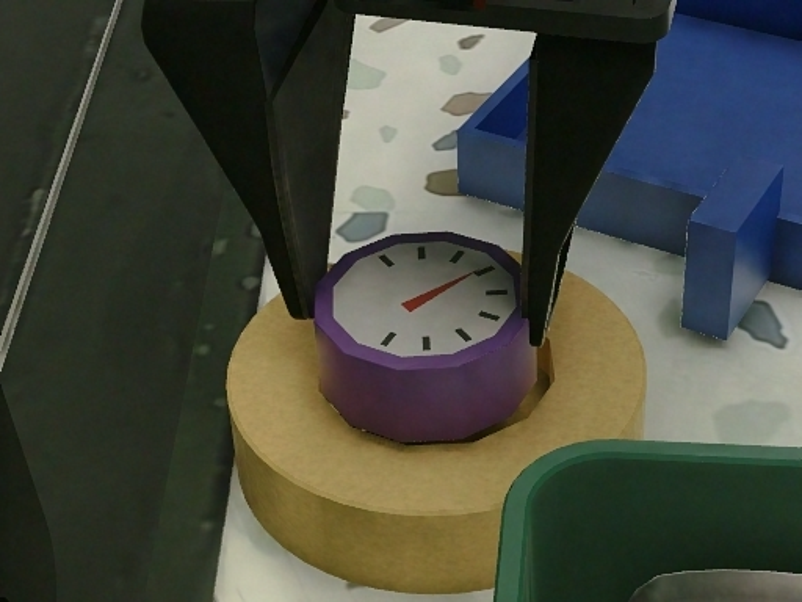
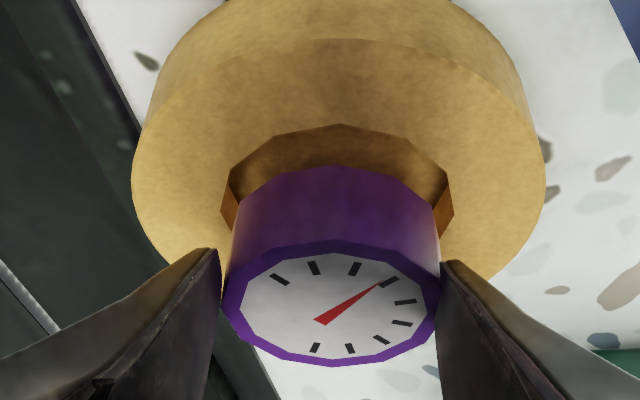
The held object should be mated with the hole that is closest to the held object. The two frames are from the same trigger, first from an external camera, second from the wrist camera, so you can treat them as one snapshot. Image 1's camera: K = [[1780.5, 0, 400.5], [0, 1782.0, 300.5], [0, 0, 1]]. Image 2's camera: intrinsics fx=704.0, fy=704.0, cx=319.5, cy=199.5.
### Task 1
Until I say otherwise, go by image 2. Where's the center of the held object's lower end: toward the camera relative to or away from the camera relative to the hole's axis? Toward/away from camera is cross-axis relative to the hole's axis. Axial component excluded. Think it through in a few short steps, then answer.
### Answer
Image 2: leading end at (334, 237), hole at (336, 213)
Image 1: leading end at (428, 369), hole at (435, 365)
Let g be the gap along the axis, d the offset away from image 2's camera, and s the offset to the right in image 2
s ≈ -0.5 mm
In image 2 it looks 5.6 mm out along the axis: 0.74 g + 0.67 d = 5.6
In image 1 it looks -0.8 mm out along the axis: 0.77 g - 0.62 d - 0.15 s = -0.8
Solving: g = 3.0 mm, d = 5.1 mm
Answer: Away
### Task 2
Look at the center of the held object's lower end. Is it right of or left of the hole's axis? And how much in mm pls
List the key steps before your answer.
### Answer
Leading end at (334, 237), hole at (336, 213)
Gap along the axis ≈ 2.9 mm
Pushed straight in, it lands at (334, 227)
Its miss has a component of 2.2 px left
Scale that way ≈ 4.38 px/mm
Offset = 2.2 / 4.38 = 0.5 mm
Answer: Left, 0.5 mm
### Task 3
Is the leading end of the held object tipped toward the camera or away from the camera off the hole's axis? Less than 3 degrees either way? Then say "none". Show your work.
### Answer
If it were straight, the held object would be seen about 50° from end-on
It's seen about 50° from end-on
Its back end leans 50 - 50 = 0°
Answer: none
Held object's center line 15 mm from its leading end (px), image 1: (424, 315)
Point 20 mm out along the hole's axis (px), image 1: (432, 292)
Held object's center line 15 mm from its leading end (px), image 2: (333, 291)
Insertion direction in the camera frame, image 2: [0.02, -0.73, 0.69]
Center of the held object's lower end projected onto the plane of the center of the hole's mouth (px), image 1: (428, 379)
